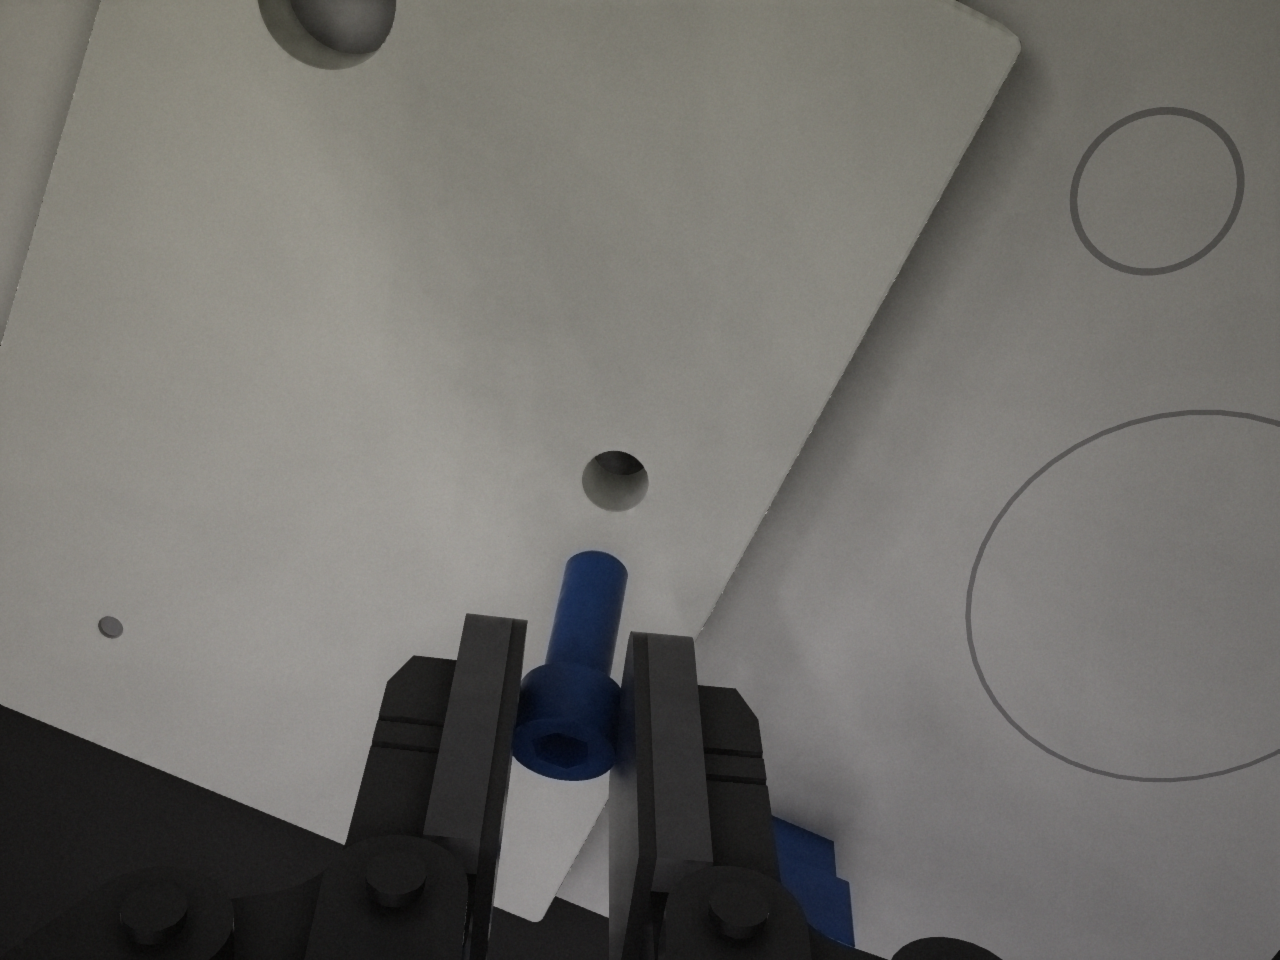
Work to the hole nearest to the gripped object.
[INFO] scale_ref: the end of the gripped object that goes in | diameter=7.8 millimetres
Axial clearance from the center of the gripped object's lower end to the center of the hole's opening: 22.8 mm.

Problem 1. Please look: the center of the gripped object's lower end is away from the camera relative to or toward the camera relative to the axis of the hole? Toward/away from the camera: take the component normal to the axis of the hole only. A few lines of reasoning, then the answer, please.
Leading end at [597, 569], hole at [615, 482]
Gap along the axis ≈ 22.8 mm
Pushed straight in, it lands at [613, 493]
Its miss has a component of 11.3 px away from the camera
Scale that way ≈ 6.66 px/mm
Offset = 11.3 / 6.66 = 1.7 mm
Answer: away

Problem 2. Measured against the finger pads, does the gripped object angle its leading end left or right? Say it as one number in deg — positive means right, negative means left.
5

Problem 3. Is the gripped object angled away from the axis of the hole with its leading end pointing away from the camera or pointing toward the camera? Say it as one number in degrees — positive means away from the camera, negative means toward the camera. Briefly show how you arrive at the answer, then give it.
If it were straight, the gripped object would be seen about 28° from end-on
It's seen about 50° from end-on
Its rear end leans 50 - 28 = 22° away from the camera, so its leading end points toward the camera
Answer: -22
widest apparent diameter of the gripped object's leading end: 63 px
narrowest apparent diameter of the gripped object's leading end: 40 px
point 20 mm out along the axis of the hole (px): [601, 547]
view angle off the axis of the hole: 24 deg
